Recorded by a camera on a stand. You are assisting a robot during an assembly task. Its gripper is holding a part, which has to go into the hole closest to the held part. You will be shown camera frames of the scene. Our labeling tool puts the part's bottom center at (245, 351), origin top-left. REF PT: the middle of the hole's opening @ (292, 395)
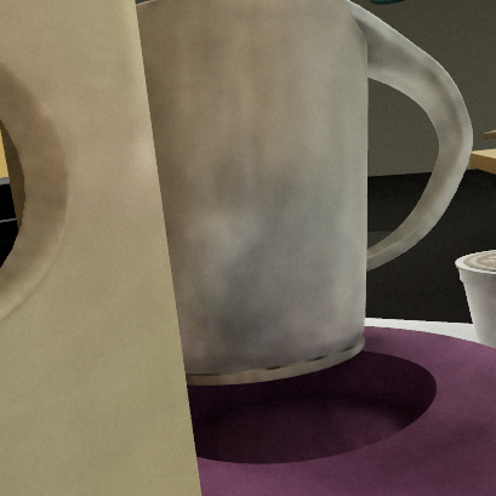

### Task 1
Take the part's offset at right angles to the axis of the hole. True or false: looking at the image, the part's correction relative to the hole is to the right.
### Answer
True
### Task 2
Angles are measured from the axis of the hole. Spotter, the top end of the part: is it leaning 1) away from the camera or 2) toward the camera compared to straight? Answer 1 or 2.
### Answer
1
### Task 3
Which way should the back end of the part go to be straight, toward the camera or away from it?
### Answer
Toward the camera, by 5°.
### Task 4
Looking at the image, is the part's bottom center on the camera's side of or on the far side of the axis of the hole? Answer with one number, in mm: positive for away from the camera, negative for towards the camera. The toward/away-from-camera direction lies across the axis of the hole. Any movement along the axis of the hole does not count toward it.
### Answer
+27.0
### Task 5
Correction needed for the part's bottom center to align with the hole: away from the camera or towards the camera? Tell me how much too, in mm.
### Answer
towards, 27.0 mm
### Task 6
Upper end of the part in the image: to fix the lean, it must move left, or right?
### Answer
left
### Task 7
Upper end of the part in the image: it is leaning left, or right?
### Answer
right
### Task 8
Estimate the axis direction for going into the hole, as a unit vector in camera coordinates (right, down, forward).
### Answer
[0.12, 0.97, 0.23]
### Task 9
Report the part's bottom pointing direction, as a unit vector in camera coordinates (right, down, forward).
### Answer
[0.08, 0.99, 0.15]
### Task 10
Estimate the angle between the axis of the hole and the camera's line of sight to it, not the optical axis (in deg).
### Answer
68°
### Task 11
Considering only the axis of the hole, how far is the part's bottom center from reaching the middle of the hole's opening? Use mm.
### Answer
5.6 mm
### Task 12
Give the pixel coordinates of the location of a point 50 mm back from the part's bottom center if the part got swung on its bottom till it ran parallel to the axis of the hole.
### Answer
(230, 200)
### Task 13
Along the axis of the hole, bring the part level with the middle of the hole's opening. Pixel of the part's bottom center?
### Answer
(246, 367)
